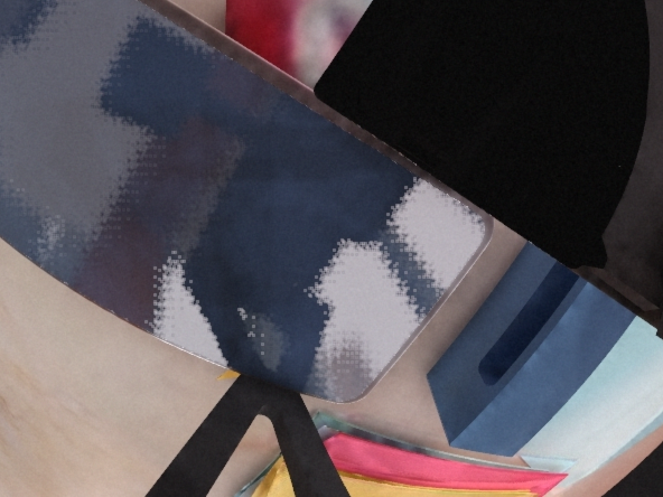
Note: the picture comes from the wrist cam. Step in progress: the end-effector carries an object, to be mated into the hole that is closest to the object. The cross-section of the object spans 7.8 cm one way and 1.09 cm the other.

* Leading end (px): (421, 320)
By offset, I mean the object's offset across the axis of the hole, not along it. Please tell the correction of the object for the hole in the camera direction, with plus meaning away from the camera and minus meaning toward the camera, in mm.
-12.6 mm
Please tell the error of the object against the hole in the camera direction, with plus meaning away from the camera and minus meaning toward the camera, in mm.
+12.6 mm
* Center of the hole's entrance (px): (557, 282)
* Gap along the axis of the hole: 29.7 mm
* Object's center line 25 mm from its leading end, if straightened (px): (346, 284)
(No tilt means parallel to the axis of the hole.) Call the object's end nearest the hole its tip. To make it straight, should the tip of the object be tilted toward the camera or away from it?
The tip should be tilted 9° toward the camera.
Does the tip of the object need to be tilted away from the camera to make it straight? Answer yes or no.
no
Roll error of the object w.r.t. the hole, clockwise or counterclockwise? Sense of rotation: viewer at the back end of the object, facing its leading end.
Clockwise
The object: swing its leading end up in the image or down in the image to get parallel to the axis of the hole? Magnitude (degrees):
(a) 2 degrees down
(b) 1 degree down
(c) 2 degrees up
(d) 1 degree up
a
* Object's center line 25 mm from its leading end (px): (348, 291)
